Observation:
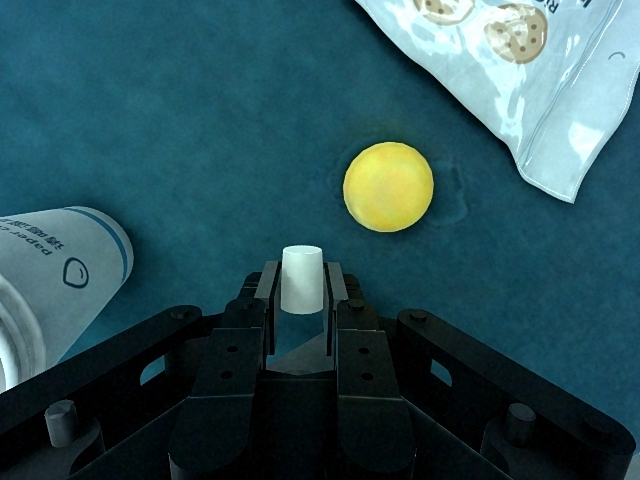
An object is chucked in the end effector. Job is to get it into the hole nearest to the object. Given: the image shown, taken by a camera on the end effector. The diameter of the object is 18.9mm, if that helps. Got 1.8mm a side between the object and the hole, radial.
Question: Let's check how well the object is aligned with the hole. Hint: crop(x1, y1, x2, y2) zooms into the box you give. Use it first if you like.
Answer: crop(180, 220, 420, 460)
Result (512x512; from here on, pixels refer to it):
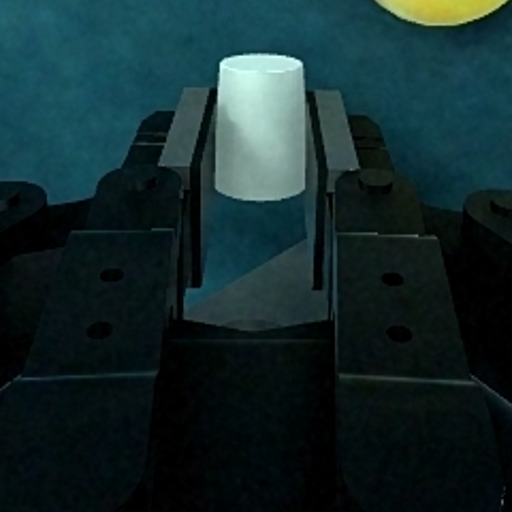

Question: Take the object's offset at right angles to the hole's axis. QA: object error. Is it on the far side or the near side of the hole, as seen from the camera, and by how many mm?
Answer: Far side, 12.2 mm

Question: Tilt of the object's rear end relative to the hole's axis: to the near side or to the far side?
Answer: Far side

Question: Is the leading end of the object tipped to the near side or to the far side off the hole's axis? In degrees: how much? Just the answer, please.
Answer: Near side, 5.1°

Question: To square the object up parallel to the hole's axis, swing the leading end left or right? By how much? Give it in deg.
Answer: Left, 8.8°

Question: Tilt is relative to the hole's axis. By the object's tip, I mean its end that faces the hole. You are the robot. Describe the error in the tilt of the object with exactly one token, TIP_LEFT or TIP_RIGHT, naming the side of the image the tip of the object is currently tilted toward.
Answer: TIP_RIGHT

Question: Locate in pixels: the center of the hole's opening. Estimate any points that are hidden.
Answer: (259, 356)

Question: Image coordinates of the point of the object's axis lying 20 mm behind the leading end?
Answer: (261, 84)

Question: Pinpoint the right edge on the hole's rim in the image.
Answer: (316, 366)

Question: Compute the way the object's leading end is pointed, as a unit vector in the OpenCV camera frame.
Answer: [-0.02, 0.98, 0.19]

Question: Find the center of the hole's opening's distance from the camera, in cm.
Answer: 16.4 cm

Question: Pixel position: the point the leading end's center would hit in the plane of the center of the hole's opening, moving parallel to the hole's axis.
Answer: (237, 312)

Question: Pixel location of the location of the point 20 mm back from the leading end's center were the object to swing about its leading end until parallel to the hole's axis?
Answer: (276, 89)
